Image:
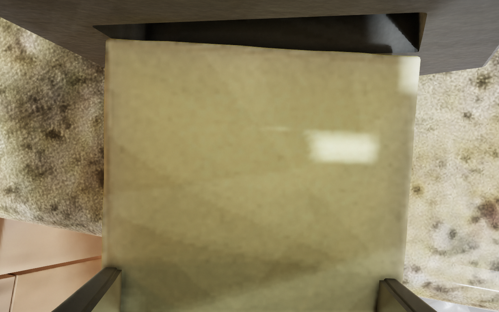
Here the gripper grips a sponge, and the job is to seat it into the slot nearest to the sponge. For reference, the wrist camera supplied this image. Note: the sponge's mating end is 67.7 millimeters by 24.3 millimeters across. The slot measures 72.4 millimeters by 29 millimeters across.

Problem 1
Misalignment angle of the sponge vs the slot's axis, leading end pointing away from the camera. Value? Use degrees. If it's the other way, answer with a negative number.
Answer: -11

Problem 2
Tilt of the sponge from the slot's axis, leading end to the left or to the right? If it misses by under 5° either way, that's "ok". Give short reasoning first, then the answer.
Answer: Leading end at (262, 50)
50 mm back along its center line: (250, 259)
If it were straight, that would be at (254, 268)
The difference has a component of 3.8 px to the left
At about 4.27 px/mm, that's 3.8 / 4.27 = 0.9 mm
Its tail end leans asin(0.9 / 50) = 1° that way, so its leading end points to the right
Answer: ok

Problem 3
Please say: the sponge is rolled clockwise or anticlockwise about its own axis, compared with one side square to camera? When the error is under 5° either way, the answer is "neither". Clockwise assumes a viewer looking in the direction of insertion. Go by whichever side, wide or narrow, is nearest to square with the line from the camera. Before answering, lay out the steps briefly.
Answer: Across its leading end, its midline runs from (116, 41) to (404, 59)
Square to the camera, that would run from (118, 42) to (407, 58)
So it's rolled about 3° clockwise
Answer: neither

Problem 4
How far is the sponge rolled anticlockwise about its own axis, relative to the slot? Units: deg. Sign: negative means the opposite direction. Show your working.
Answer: Across its leading end, its midline runs from (116, 41) to (404, 59)
Matched to the slot, that would run from (130, 45) to (412, 56)
So it's rolled about 17° clockwise
Answer: -17

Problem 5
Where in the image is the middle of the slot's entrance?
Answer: (261, 39)

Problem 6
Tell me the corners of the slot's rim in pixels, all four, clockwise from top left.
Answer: (90, 25), (428, 12), (418, 52), (145, 58)

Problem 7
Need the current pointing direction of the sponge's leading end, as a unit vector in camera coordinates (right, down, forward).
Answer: [0.06, -0.99, -0.10]

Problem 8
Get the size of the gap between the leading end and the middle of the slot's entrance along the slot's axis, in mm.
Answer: 2.8

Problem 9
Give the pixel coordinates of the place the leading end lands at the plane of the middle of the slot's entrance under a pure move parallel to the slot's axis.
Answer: (263, 39)

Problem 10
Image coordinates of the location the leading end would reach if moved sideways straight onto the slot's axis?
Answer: (261, 51)

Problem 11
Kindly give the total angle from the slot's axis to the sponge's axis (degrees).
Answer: 11
